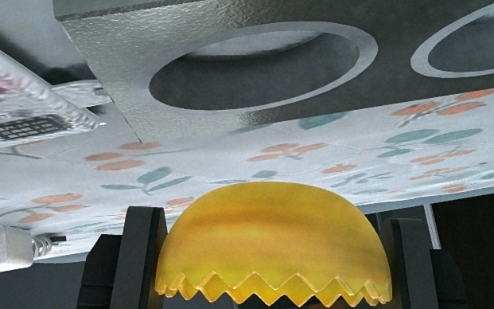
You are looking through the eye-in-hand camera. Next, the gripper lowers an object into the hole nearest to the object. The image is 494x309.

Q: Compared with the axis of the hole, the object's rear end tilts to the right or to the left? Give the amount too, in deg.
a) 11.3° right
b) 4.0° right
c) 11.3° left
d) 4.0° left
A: c
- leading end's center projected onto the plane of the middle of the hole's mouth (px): x=253, y=73
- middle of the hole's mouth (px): x=254, y=76
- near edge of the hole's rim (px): x=247, y=35
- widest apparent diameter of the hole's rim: 214 px
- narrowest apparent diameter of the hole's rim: 71 px

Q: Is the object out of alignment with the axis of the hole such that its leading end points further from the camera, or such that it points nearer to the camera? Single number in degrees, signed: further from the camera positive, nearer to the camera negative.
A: 5.6

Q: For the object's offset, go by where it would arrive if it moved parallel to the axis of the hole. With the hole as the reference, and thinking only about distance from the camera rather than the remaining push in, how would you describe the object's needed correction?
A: Further from the camera

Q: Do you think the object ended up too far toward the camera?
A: Yes
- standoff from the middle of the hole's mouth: 27.0 mm
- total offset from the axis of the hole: 2.1 mm
